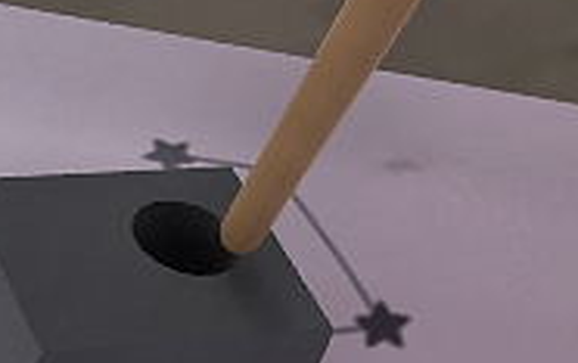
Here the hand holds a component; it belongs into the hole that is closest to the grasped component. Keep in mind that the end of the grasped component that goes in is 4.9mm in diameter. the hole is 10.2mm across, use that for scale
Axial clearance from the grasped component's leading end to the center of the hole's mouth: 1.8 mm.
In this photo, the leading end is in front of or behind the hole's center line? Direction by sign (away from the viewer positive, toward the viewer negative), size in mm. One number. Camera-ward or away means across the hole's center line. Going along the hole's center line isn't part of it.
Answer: -0.3
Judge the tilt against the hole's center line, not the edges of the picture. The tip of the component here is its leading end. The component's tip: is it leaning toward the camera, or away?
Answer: away
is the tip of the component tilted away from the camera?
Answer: yes
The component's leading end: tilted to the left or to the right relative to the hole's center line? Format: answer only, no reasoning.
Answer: Left
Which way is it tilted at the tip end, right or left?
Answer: left
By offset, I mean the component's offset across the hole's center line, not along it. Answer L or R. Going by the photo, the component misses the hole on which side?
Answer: R
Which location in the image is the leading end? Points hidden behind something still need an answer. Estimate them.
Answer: (235, 241)
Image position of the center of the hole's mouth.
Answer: (185, 237)
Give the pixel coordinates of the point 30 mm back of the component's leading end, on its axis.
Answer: (375, 11)
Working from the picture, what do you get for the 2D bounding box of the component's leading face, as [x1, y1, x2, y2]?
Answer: [215, 224, 255, 259]
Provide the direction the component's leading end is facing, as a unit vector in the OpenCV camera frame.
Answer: [-0.32, 0.66, 0.68]
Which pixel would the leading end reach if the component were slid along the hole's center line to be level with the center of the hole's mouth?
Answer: (229, 256)
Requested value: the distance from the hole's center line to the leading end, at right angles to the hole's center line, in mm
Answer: 4.4 mm
